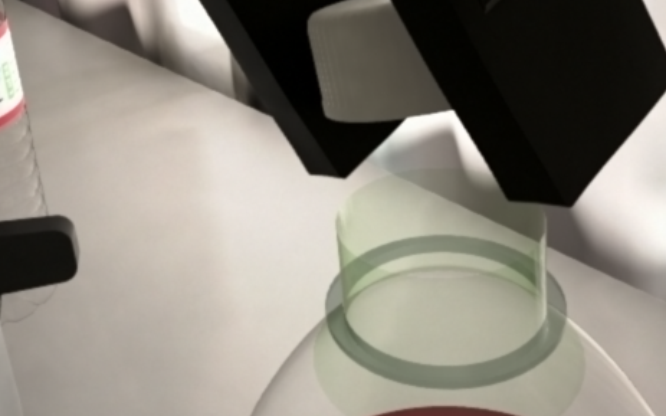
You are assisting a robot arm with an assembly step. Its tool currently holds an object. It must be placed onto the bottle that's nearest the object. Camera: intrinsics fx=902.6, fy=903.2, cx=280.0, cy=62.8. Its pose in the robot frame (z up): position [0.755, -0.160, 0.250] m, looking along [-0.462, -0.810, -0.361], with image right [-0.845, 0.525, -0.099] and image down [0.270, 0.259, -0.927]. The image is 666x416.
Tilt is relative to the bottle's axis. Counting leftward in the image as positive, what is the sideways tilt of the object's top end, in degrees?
10°
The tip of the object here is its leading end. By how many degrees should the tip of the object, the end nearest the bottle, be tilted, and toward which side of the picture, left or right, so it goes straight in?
10° to the left
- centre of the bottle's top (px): (442, 297)
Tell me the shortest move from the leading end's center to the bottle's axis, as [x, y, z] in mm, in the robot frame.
[2.2, 0.5, 0.0]
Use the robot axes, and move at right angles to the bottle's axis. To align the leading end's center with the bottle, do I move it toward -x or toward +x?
+x
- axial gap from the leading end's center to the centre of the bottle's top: 26.6 mm
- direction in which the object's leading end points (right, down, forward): [0.23, 0.97, 0.11]
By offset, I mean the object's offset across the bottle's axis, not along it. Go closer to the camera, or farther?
Closer.
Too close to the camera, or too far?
Too far.
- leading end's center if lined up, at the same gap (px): (434, 93)
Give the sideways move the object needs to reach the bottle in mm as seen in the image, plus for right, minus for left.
-1.3 mm
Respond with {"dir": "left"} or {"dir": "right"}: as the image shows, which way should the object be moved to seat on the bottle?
{"dir": "left"}
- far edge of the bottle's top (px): (440, 232)
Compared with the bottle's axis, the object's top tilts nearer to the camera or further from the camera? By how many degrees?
further, 13°
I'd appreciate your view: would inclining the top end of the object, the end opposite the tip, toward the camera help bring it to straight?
Yes
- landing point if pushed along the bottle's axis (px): (453, 288)
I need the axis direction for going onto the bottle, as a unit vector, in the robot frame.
[0.00, 0.00, -1.00]
